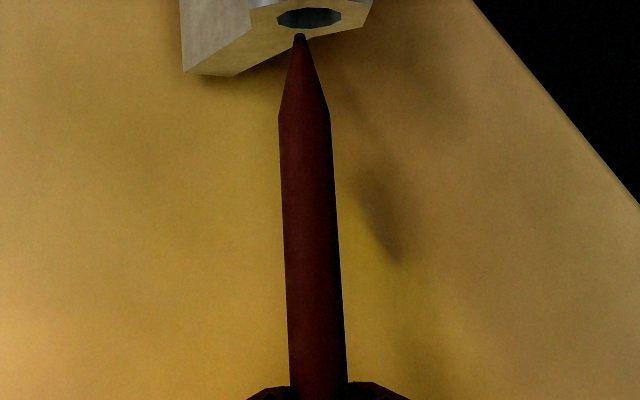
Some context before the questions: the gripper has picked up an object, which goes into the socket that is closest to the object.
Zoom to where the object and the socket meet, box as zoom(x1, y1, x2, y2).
zoom(180, 0, 420, 240)
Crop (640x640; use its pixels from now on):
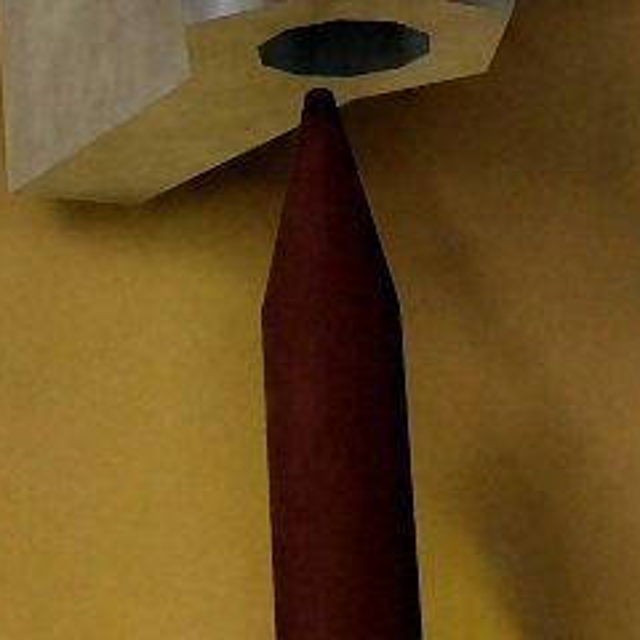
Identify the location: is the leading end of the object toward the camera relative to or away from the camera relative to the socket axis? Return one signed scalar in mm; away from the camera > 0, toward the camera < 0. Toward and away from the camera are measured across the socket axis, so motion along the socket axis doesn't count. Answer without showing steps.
5
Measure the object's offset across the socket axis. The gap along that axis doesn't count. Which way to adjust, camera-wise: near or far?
Near.
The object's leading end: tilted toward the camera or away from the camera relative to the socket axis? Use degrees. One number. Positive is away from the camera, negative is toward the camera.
12
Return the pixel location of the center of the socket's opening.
(344, 49)
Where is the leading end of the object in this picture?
(319, 95)
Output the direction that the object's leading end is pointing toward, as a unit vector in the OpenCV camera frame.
[-0.06, -0.97, 0.25]
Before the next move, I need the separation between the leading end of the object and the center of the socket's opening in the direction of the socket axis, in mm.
2
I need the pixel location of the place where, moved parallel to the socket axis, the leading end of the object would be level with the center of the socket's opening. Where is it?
(317, 72)
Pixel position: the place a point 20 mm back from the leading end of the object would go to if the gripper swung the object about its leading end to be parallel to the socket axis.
(336, 372)
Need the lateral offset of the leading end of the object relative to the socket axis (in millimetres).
5
